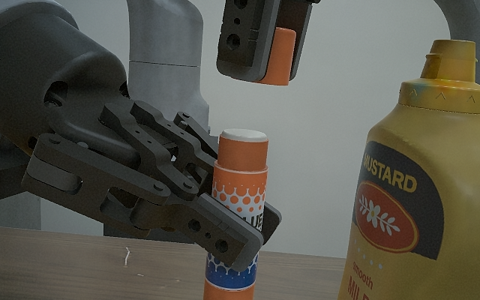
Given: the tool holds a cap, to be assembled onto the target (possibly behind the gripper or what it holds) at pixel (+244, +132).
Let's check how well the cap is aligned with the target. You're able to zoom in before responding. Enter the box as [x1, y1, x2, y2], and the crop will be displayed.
[200, 50, 330, 180]
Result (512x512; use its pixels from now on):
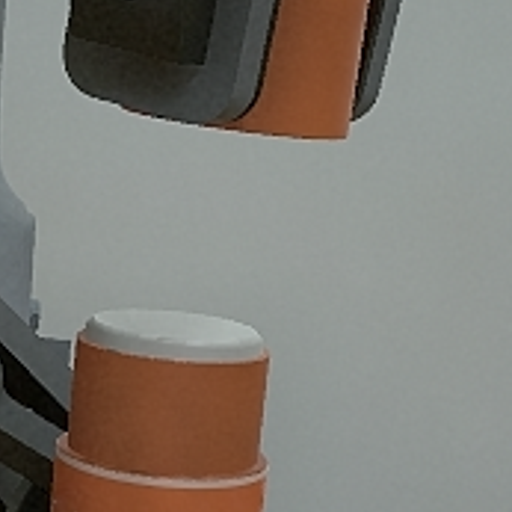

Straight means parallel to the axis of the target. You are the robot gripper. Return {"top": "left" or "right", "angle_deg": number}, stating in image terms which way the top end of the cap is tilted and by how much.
{"top": "right", "angle_deg": 2}

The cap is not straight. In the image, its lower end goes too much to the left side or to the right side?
left

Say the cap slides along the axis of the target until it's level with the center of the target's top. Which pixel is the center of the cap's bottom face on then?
[212, 337]

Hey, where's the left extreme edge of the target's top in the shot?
[85, 314]

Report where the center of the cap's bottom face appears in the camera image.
[233, 122]

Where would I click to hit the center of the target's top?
[174, 323]

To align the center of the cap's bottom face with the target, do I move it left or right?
Left

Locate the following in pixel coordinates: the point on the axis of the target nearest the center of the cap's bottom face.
[193, 115]

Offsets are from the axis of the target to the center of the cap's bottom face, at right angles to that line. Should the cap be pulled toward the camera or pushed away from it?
pushed

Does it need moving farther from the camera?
Yes.

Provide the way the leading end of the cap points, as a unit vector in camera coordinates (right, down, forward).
[-0.13, 0.96, 0.24]

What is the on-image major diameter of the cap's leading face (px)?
229 px

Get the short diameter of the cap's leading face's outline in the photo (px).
17 px

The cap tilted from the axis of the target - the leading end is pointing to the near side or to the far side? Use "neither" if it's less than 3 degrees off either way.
neither

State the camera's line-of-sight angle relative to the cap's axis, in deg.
86 degrees

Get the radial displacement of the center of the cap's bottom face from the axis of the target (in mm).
8.8 mm
